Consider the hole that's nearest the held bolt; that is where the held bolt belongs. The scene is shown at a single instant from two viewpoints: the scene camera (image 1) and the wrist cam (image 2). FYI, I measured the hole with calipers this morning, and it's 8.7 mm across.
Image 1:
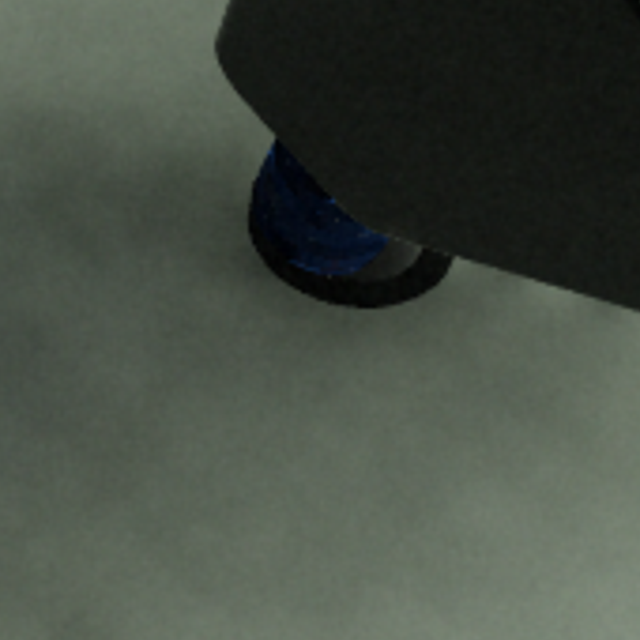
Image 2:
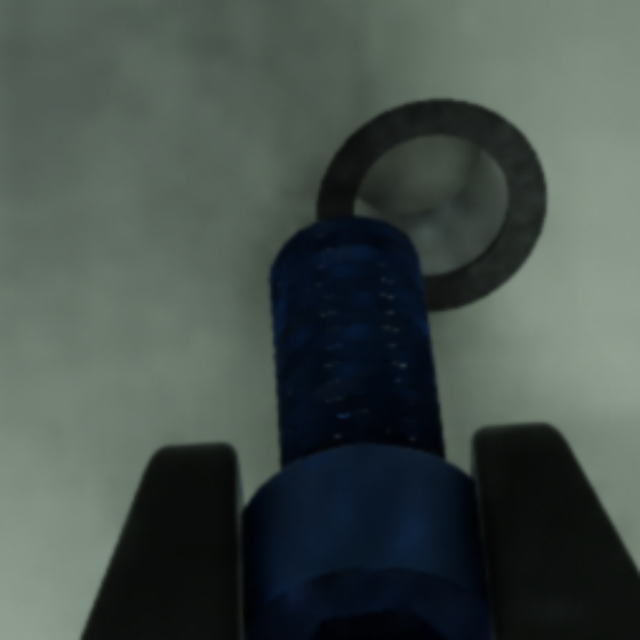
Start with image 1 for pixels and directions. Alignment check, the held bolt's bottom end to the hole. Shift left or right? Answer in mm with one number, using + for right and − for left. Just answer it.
2.1
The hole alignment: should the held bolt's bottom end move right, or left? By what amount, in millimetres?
Right, 2.1 mm
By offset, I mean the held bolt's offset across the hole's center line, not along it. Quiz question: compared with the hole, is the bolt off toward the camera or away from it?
Toward it
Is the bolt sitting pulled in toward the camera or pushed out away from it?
Pulled in toward the camera, 5.2 mm.
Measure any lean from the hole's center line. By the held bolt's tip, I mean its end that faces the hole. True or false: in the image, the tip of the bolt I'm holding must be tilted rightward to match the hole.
True
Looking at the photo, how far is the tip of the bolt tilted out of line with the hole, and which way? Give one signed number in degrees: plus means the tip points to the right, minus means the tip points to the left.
-10°
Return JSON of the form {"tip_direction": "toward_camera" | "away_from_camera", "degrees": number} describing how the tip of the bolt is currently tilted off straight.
{"tip_direction": "away_from_camera", "degrees": 11}
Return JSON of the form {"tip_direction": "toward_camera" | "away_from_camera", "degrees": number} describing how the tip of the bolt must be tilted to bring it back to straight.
{"tip_direction": "toward_camera", "degrees": 11}
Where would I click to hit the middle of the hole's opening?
(354, 227)
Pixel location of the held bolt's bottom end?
(319, 215)
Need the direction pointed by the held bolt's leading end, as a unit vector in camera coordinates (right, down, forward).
[-0.45, 0.40, 0.80]
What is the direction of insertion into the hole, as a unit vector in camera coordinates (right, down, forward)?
[-0.28, 0.59, 0.75]
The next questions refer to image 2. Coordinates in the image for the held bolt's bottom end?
(345, 270)
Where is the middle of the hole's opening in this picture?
(431, 208)
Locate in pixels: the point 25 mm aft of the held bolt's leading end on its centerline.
(365, 599)
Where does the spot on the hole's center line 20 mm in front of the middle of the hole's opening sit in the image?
(488, 363)
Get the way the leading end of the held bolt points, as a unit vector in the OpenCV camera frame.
[0.05, -0.68, 0.73]
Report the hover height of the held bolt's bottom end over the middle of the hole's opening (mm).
6.1 mm
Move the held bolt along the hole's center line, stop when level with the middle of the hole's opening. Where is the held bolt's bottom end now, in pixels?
(333, 226)
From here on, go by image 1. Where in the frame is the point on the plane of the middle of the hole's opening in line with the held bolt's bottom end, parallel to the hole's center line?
(308, 282)
